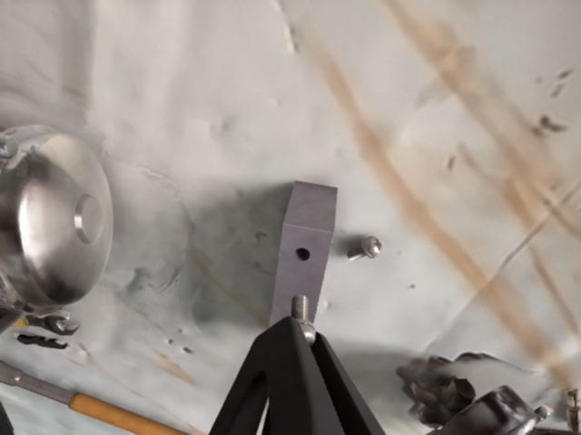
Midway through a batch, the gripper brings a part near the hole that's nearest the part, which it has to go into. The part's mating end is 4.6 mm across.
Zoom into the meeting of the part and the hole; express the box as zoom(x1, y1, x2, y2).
zoom(220, 200, 350, 330)
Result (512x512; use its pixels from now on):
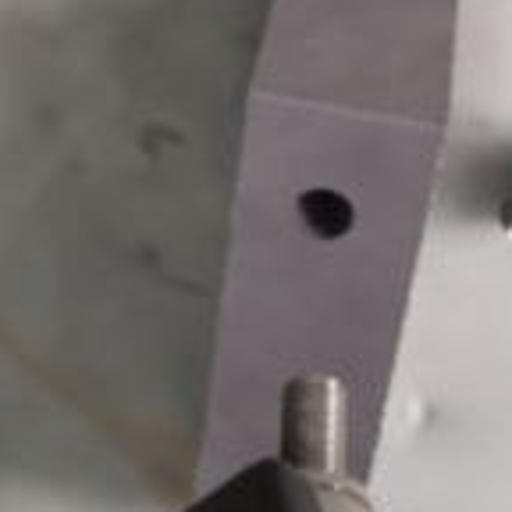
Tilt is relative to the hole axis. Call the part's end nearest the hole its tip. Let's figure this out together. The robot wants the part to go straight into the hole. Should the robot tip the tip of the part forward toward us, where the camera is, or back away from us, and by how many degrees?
Back away from us, 7 degrees.
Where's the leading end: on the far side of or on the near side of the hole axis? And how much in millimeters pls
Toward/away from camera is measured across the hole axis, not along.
0.2 mm to the far side
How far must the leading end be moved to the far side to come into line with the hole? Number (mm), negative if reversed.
-0.2
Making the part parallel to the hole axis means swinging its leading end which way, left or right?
right
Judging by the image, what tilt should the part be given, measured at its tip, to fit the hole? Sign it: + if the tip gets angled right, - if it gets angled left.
7°
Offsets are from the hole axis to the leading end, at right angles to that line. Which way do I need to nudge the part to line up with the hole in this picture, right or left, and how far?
Left, 1.8 mm
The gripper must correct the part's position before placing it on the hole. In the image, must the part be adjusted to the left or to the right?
To the left
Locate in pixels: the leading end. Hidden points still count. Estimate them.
[314, 390]
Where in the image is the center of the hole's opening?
[322, 214]
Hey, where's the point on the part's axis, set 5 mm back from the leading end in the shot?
[312, 446]
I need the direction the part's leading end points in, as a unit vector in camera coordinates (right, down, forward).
[0.04, -0.63, 0.77]
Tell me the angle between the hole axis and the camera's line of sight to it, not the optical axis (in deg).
38
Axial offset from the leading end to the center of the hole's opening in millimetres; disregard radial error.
20.5 mm
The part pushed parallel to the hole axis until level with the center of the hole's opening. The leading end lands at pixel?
[342, 219]
